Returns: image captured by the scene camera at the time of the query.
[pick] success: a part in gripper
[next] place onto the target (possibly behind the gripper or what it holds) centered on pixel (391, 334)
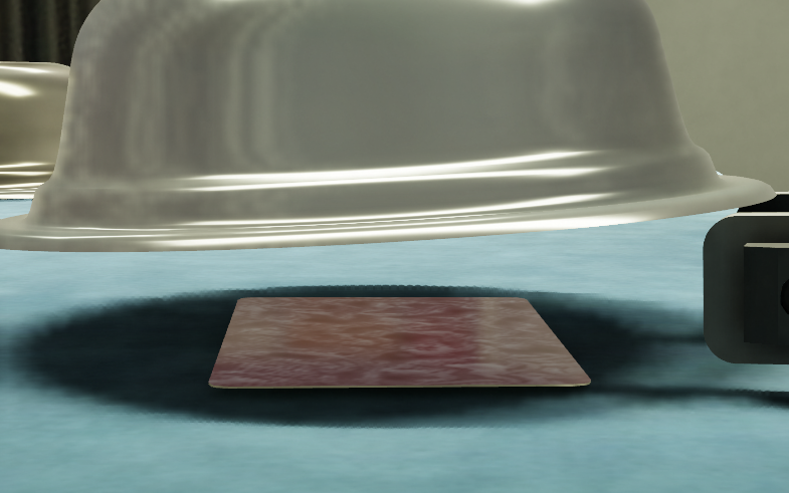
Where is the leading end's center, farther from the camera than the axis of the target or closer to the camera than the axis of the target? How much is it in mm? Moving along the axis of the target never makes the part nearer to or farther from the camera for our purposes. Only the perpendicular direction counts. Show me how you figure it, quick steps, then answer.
Leading end at (380, 211), target at (391, 334)
Gap along the axis ≈ 20.6 mm
Pushed straight on, it lands at (379, 327)
Its miss has a component of 6.4 px farther from the camera
Scale that way ≈ 0.96 px/mm
Offset = 6.4 / 0.96 = 6.7 mm
=> Farther, 6.7 mm
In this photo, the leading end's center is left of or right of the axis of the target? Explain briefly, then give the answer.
Leading end at (380, 211), target at (391, 334)
Gap along the axis ≈ 20.6 mm
Pushed straight on, it lands at (379, 327)
Its miss has a component of 12.1 px left
Scale that way ≈ 5.76 px/mm
Offset = 12.1 / 5.76 = 2.1 mm
=> Left
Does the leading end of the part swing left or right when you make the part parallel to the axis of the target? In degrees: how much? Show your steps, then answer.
Leading end at (380, 211)
30 mm back along its center line: (369, 37)
If it were straight, that would be at (380, 36)
The difference has a component of 11.3 px left
At about 5.86 px/mm, that's 11.3 / 5.86 = 1.9 mm
Its back end leans asin(1.9 / 30) = 4° that way, so its leading end points right
=> Left, 4 deg
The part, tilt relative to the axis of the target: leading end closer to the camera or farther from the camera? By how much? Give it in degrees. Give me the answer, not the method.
Closer, 2 deg
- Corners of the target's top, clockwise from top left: (237, 297), (526, 296), (597, 383), (203, 386)
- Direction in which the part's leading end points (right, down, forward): [0.05, 0.99, 0.13]
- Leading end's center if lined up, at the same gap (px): (392, 215)
